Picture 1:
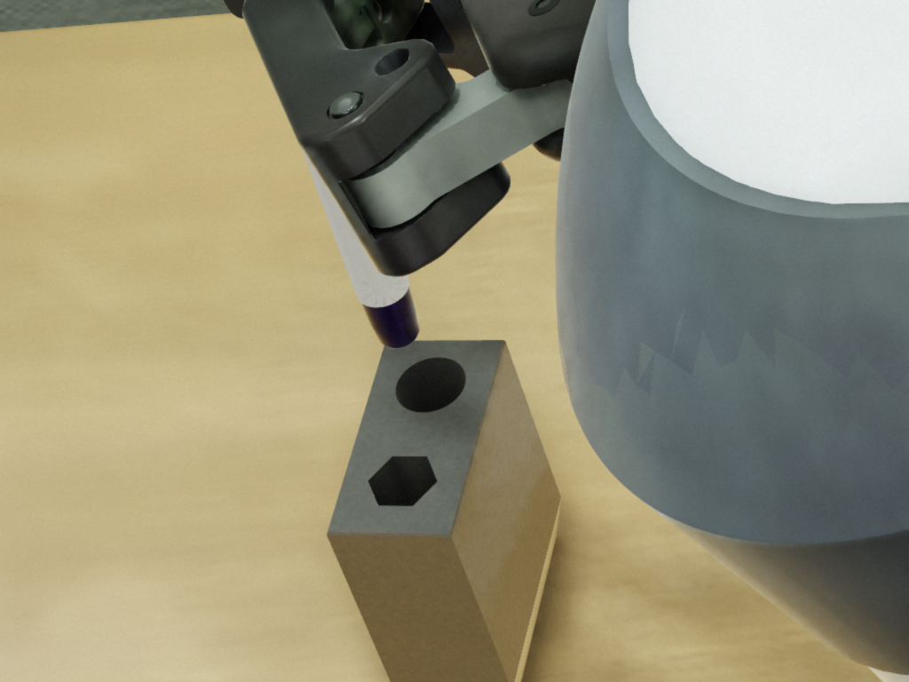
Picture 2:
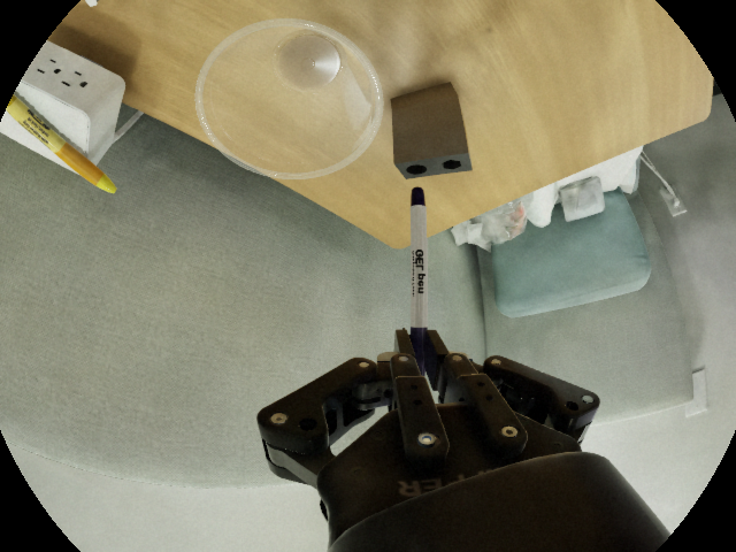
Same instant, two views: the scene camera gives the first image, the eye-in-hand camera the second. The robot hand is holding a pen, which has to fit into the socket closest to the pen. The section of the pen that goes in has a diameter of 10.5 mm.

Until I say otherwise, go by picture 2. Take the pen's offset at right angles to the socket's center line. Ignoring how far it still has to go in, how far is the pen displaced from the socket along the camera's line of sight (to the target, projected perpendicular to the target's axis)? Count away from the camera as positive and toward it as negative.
+3.0 mm

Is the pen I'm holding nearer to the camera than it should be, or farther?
It's farther than it should be.
